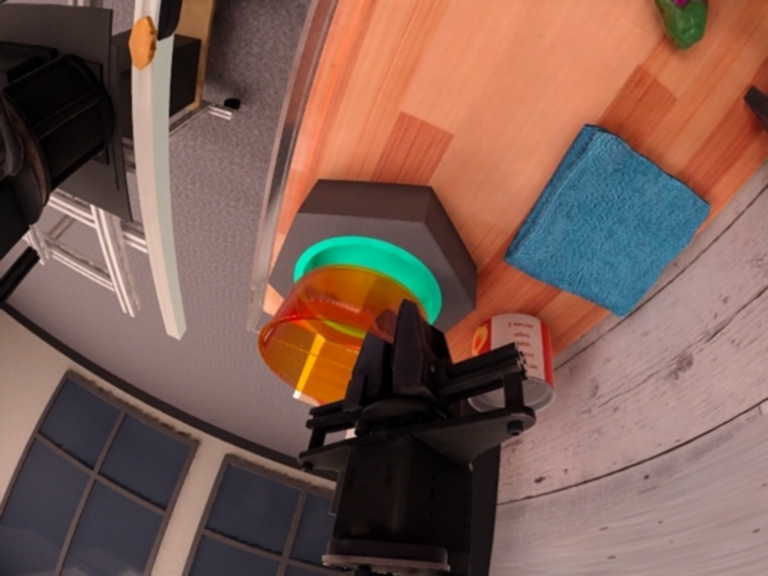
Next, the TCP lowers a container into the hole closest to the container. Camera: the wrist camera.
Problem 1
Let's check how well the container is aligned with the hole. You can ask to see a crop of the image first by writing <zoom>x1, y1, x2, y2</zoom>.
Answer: <zoom>240, 150, 480, 390</zoom>
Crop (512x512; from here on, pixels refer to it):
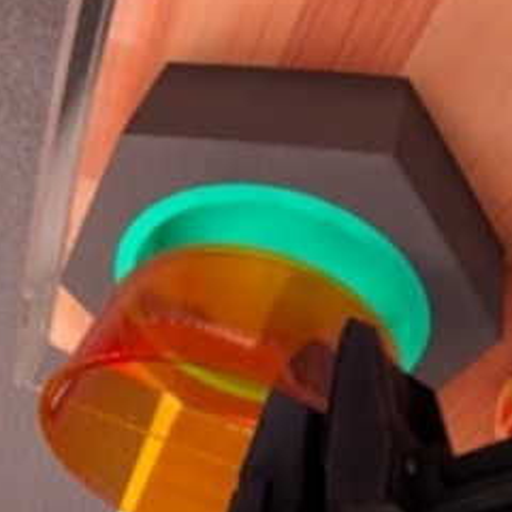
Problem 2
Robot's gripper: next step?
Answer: Move the container 12 mm away from the camera. Then slide it straight in.
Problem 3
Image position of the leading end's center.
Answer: (254,348)
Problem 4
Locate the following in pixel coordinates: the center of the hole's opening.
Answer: (267,311)
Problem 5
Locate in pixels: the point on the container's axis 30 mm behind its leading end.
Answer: (223,443)
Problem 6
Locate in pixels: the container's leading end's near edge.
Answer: (285,249)
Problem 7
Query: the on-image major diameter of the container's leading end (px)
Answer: 291 px
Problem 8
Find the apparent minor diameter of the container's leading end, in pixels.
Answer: 180 px
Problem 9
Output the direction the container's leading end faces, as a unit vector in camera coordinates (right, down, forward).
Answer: [0.21, -0.71, 0.68]
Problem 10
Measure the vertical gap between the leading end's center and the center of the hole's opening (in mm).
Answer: 24 mm
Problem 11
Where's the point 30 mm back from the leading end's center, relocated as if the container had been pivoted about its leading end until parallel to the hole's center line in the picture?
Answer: (224,444)
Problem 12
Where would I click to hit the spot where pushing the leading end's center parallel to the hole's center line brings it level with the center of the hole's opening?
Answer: (275,283)
